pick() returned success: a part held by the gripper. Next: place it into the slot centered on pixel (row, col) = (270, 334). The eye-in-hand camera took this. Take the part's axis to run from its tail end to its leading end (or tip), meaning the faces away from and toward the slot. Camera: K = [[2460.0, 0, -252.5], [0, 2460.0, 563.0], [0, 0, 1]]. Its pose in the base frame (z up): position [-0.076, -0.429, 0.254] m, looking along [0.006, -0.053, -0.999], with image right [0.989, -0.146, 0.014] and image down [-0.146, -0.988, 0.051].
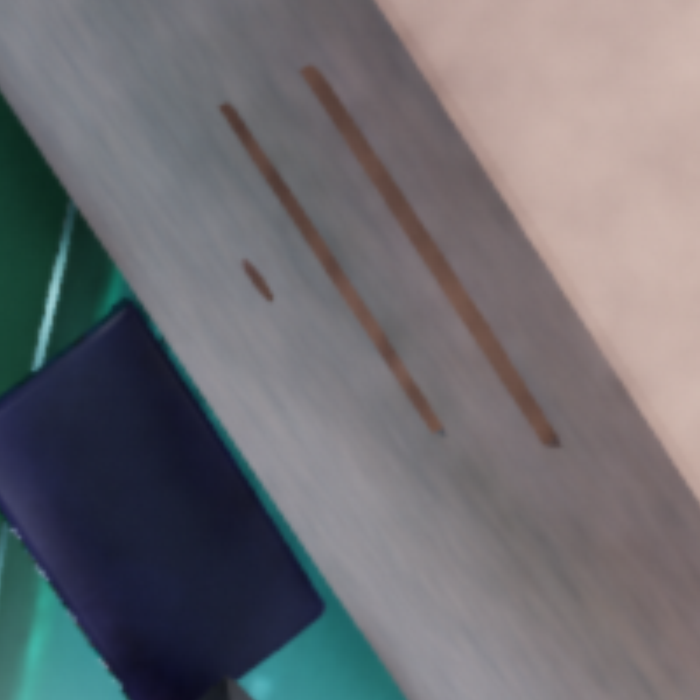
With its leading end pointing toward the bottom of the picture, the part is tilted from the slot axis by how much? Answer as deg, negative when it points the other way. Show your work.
Leading end at (232, 458)
10 mm back along its center line: (115, 544)
If it were straight, that would be at (112, 540)
The difference has a component of 4.3 px toward the bottom of the picture
At about 14.49 px/mm, that's 4.3 / 14.49 = 0.3 mm
Its tail end leans asin(0.3 / 10) = 2° that way, so its leading end points toward the top of the picture
Final answer: -2

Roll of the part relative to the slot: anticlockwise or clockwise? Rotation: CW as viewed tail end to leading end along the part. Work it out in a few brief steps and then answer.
Across its leading end, its midline runs from (132, 301) to (326, 607)
Matched to the slot, that would run from (117, 296) to (345, 618)
So it's rolled about 15° clockwise
Final answer: Clockwise

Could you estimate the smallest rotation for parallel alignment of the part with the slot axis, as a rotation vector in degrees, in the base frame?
[0, 0, -2]

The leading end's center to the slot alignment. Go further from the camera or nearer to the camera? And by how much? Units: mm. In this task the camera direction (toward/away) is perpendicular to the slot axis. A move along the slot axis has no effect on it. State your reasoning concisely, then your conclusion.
Leading end at (232, 458), slot at (334, 270)
Gap along the axis ≈ 15.2 mm
Pushed straight in, it lands at (414, 333)
Its miss has a component of 28.8 px nearer to the camera
Scale that way ≈ 3.56 px/mm
Offset = 28.8 / 3.56 = 8.1 mm
Final answer: Further, 8.1 mm

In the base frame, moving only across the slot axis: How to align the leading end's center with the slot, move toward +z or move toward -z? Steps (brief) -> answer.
Move toward the bottom of the picture ≈ -6.9 mm, along [0.44, -0.89, 0.11]
Move further from the camera ≈ 8.1 mm, along [0.05, -0.10, -0.99]
z: -6.9 × 0.11 + 8.1 × -0.99 = -8.8 mm
Final answer: -z

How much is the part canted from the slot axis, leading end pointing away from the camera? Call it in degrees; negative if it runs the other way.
0

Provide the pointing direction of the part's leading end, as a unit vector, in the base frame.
[0.88, 0.47, -0.01]

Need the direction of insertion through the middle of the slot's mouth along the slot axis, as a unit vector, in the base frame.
[0.90, 0.44, 0.00]

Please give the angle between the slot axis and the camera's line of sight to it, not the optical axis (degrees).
76°

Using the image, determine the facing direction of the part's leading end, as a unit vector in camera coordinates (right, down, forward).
[0.81, -0.59, -0.01]
